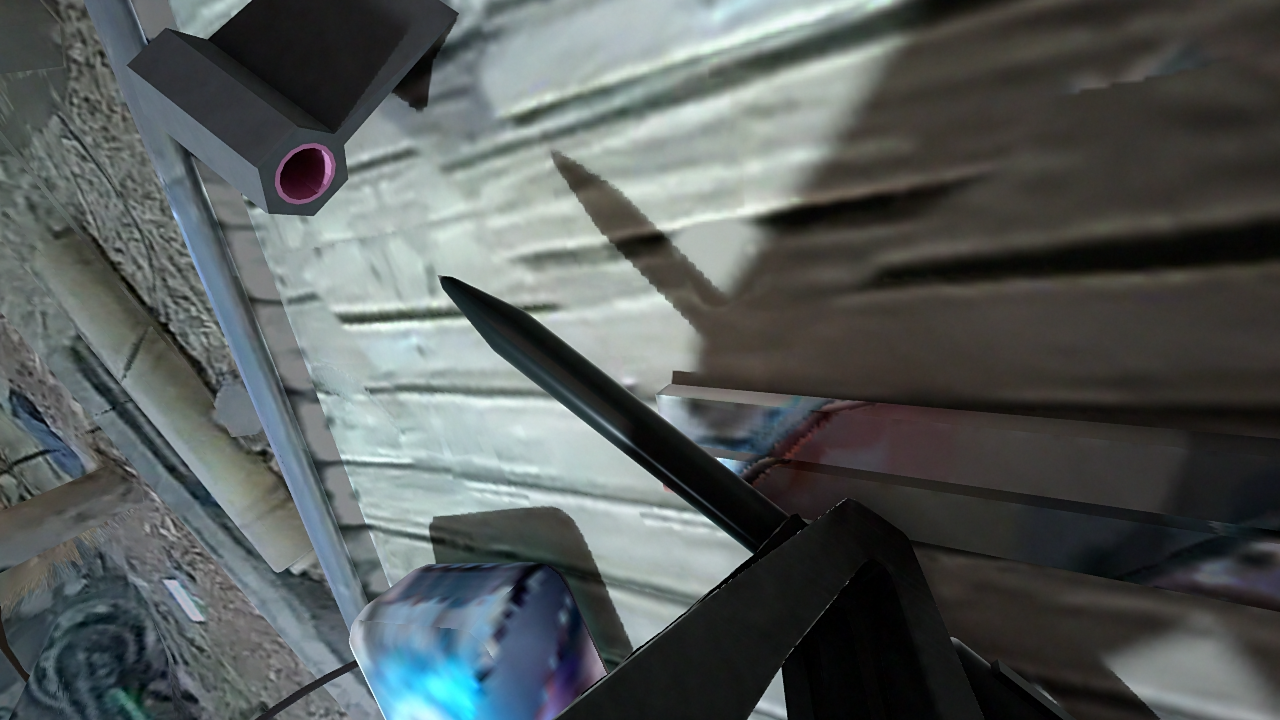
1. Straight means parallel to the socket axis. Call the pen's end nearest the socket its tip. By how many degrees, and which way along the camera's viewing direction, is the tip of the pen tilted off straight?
10° toward the camera
